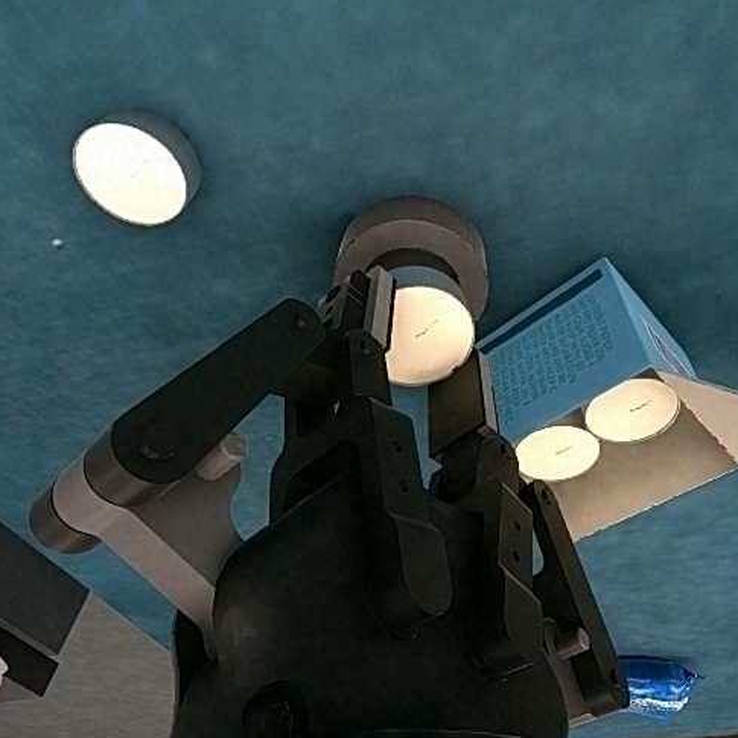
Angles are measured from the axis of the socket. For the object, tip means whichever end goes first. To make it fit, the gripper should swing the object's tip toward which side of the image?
Right
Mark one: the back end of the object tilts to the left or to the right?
right
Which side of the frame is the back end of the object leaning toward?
Right
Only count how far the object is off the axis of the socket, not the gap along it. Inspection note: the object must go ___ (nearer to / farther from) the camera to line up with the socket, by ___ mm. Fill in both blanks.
Farther from, 11 mm
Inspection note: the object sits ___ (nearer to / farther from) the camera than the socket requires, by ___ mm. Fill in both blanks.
Nearer to, 11 mm
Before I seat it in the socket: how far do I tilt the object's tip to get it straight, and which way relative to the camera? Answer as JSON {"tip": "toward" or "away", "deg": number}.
{"tip": "toward", "deg": 8}
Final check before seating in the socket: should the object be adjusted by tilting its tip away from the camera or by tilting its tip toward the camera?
It should be adjusted by tilting its tip 8° toward the camera.
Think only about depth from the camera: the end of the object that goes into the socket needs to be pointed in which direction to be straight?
Toward the camera
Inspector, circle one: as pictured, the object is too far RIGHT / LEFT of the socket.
Right
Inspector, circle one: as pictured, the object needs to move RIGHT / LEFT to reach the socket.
Left
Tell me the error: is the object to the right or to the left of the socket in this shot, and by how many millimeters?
To the right, 1 millimeter
